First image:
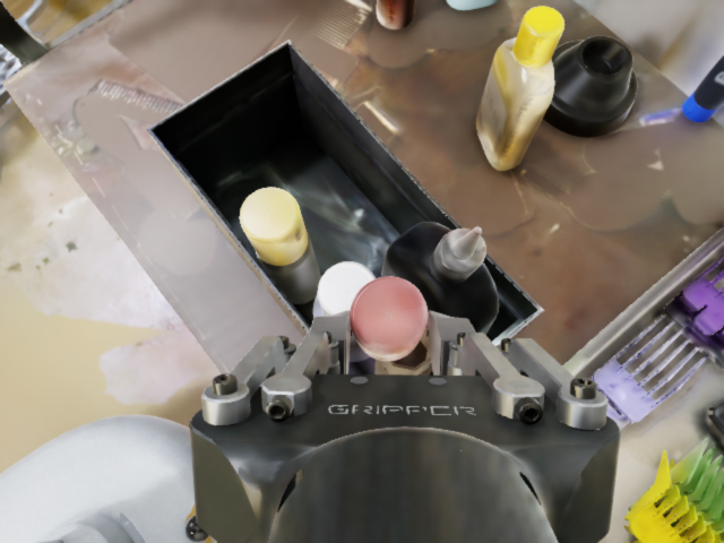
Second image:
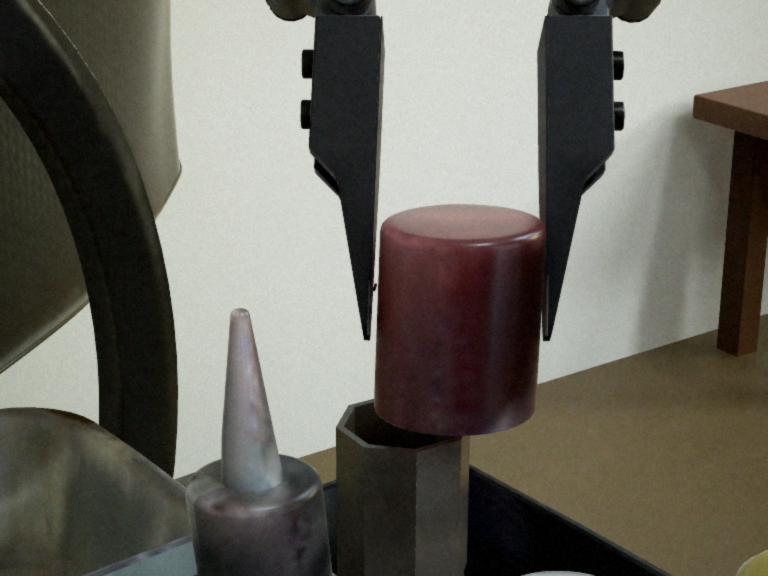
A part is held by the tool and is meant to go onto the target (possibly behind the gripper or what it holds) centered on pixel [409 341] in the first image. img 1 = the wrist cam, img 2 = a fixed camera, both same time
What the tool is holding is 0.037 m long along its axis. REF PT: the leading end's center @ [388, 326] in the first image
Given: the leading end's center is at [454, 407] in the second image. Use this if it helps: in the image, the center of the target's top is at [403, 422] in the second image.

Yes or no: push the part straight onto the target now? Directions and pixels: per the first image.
No. Tilt the part's upper end 5° toward the top of the picture, pivoting on its leading end. Shift the part 9.8 mm to the right and 5.9 mm toward the bottom of the picture. Then push it straight on.
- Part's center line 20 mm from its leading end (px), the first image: [389, 320]
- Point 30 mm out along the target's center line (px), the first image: [414, 327]
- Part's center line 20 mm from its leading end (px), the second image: [456, 307]
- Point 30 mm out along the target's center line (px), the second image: [404, 278]
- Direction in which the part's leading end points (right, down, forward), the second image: [-0.01, 0.96, 0.27]
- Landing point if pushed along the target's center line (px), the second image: [454, 436]
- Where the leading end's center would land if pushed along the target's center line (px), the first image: [387, 329]
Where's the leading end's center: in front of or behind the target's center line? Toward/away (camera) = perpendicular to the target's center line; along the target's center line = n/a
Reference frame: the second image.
In front
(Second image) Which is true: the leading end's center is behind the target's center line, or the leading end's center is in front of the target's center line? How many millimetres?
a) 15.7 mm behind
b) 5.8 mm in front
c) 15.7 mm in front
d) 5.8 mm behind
b
